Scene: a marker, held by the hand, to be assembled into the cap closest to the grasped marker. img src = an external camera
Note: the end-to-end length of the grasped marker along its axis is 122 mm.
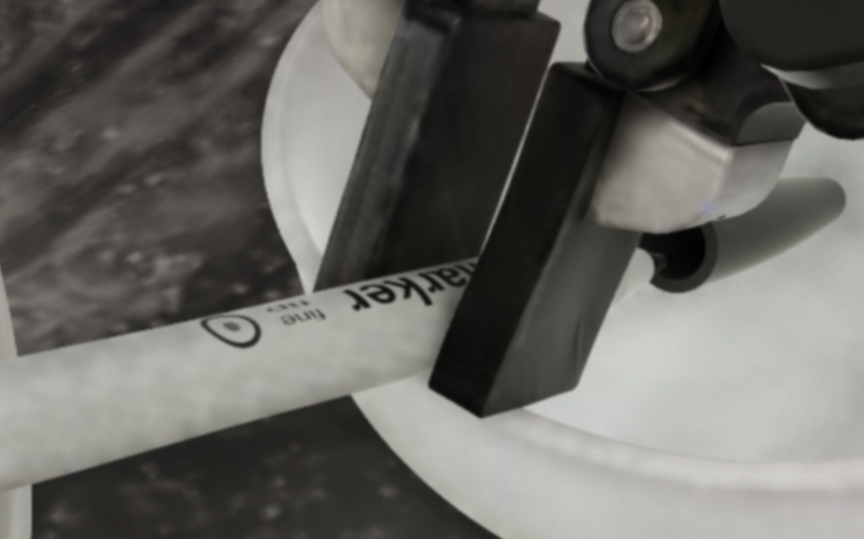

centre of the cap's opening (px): (673, 244)
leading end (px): (664, 260)
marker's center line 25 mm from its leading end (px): (565, 285)
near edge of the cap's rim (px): (704, 235)
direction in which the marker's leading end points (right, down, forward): [0.59, -0.12, 0.80]
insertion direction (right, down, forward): [0.60, -0.15, 0.79]
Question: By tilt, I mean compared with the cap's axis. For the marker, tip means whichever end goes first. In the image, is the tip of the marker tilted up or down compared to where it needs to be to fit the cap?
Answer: down
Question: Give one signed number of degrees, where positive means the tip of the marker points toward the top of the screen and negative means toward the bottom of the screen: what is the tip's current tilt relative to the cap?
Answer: -2
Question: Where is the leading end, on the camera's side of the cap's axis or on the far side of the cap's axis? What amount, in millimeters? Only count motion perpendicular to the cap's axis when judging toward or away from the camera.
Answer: 2 mm to the far side
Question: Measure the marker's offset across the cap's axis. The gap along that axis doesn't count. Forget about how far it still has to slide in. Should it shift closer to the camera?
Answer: Yes
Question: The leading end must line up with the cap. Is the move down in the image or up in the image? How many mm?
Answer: 2 mm up
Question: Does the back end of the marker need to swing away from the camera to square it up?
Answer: Yes
